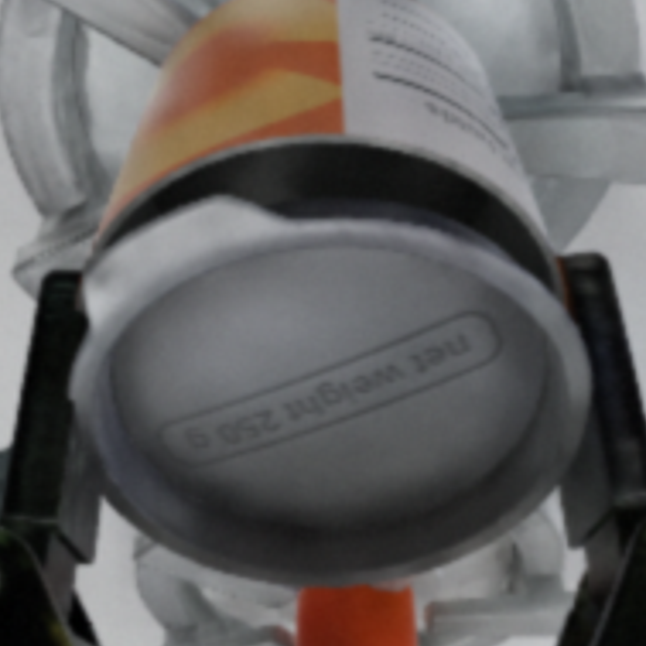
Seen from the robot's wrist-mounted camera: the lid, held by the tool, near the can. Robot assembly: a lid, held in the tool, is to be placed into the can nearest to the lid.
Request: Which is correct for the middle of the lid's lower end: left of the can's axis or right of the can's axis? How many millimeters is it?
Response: Right, 1 mm
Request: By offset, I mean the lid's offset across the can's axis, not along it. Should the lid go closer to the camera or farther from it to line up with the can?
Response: Closer
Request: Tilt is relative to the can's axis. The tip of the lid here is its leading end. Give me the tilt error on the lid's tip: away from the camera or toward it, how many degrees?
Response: Away from the camera, 2.3°
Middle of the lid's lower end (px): (329, 390)
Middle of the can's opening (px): (320, 347)
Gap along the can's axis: 2 mm
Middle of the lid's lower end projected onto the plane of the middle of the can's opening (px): (329, 380)
